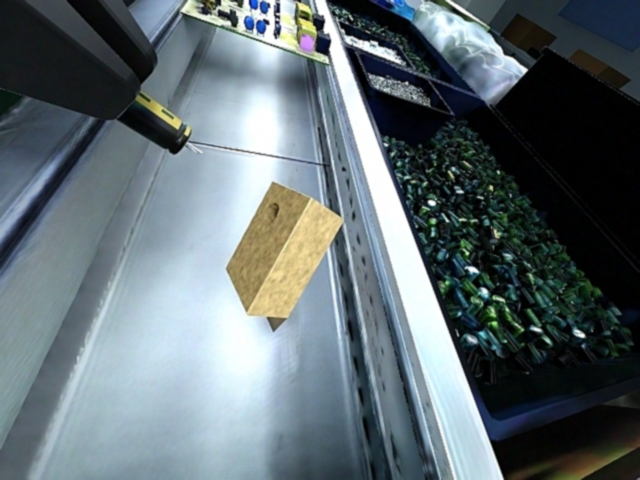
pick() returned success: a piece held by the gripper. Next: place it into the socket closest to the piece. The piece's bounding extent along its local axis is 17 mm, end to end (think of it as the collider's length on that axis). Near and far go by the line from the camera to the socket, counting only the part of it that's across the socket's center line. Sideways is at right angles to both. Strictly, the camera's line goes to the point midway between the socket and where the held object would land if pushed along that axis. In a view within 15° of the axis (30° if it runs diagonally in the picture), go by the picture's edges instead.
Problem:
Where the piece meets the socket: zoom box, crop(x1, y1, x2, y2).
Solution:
crop(40, 40, 310, 310)
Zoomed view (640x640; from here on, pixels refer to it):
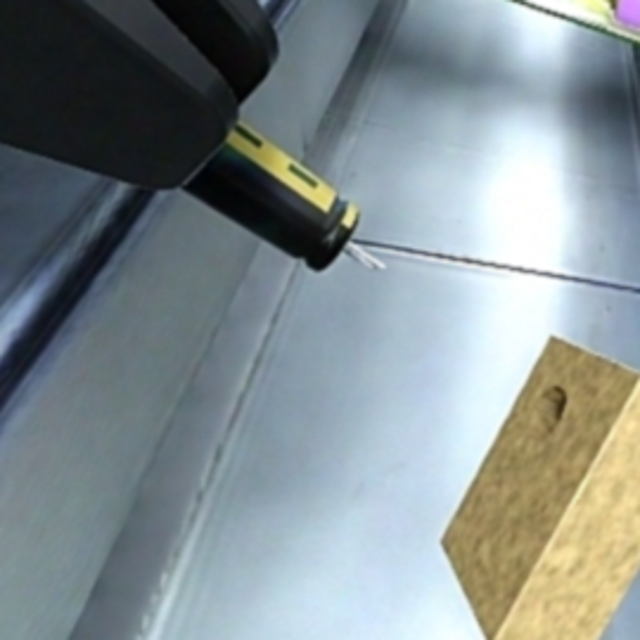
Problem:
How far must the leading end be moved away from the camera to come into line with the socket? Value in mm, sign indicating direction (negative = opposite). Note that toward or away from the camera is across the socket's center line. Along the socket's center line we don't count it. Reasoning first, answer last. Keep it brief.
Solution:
Leading end at [379, 268], socket at [546, 413]
Gap along the axis ≈ 29.9 mm
Pushed straight in, it lands at [580, 384]
Its miss has a component of 16.7 px closer to the camera
Scale that way ≈ 3.05 px/mm
Offset = 16.7 / 3.05 = 5.5 mm
=> 5.5
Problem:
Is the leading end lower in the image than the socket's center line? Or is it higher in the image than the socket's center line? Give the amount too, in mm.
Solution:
6.7 mm higher
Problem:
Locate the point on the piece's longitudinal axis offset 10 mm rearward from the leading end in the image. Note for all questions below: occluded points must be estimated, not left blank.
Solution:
[277, 199]
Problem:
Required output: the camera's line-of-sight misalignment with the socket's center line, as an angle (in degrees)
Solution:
62
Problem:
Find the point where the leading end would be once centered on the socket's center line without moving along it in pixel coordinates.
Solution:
[348, 315]
